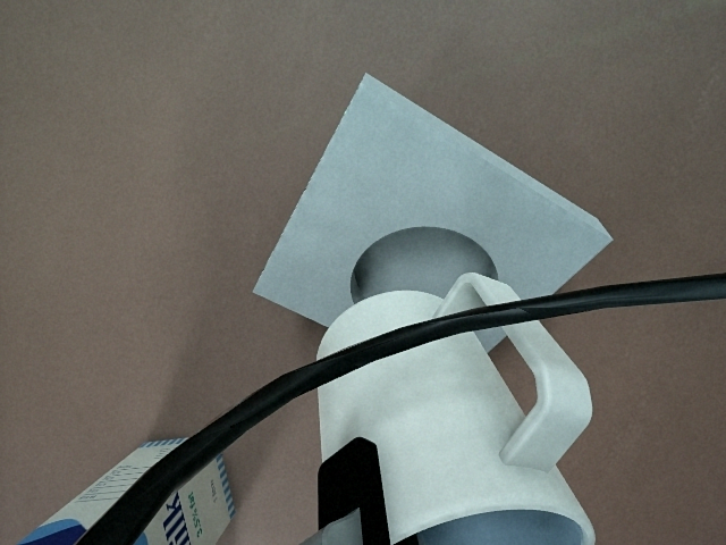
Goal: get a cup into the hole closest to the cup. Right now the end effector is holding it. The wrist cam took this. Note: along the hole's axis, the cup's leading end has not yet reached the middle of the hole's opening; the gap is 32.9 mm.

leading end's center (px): (394, 352)
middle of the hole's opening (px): (422, 290)
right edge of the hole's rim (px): (498, 291)
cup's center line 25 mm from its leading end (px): (405, 389)
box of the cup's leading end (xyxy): [317, 288, 467, 405]
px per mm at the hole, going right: 1.8
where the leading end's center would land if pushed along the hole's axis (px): (395, 310)

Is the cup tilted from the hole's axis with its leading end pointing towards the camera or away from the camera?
away

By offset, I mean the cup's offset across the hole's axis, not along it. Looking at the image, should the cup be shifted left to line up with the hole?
No

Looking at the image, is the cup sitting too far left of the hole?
Yes

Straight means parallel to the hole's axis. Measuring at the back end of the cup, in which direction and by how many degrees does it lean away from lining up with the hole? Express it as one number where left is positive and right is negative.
-14°

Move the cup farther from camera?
No
